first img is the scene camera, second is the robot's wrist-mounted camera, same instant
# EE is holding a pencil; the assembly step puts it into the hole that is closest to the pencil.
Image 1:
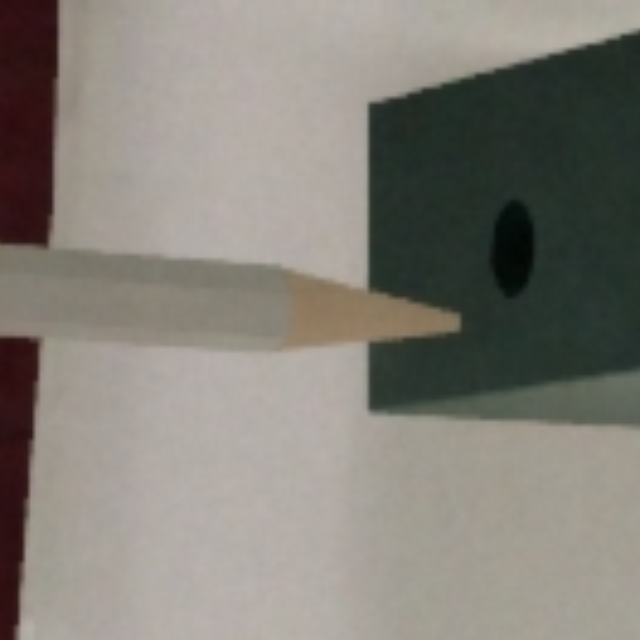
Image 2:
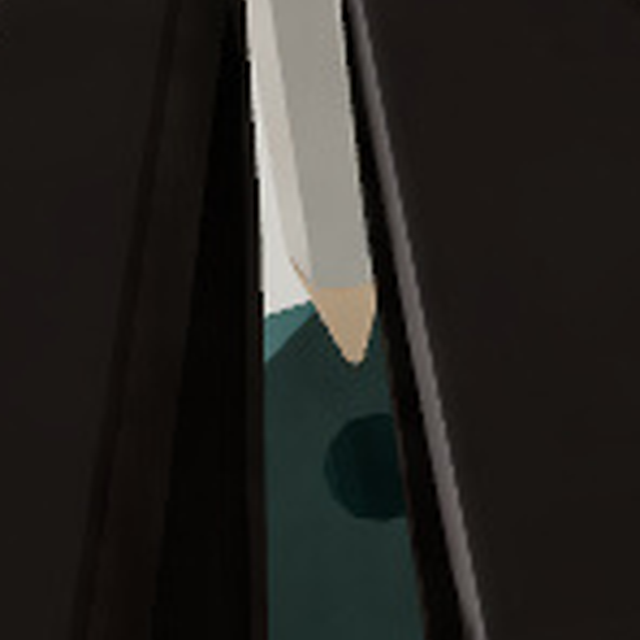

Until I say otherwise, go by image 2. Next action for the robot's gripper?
Shift the pencil 6.2 mm nearer to the camera. Then slide it straight in.
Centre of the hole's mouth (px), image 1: (512, 248)
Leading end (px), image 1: (457, 323)
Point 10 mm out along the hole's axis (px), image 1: (384, 239)
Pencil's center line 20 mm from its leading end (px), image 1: (195, 303)
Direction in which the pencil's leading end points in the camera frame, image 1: [0.85, 0.00, 0.52]
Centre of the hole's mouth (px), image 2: (381, 466)
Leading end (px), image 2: (354, 353)
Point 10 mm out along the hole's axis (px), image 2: (369, 393)
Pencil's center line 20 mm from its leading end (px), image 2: (331, 193)
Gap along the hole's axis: 2.5 mm
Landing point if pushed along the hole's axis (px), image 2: (357, 372)
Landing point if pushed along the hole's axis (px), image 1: (489, 325)
